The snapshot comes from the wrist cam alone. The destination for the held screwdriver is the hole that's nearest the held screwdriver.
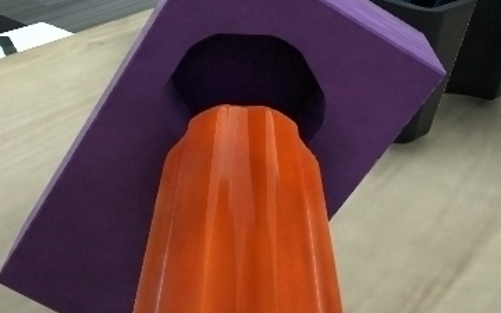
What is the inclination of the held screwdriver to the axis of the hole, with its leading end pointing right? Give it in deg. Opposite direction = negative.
-1
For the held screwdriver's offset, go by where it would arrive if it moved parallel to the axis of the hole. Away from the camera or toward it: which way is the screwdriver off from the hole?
away
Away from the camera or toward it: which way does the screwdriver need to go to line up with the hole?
toward
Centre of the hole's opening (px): (243, 106)
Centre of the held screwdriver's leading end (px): (241, 161)
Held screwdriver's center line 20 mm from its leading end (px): (240, 219)
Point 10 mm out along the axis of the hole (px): (241, 129)
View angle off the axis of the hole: 26°
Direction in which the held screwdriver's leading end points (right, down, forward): [0.04, -0.36, 0.93]
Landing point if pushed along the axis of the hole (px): (242, 144)
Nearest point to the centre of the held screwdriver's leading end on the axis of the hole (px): (242, 121)
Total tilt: 1°
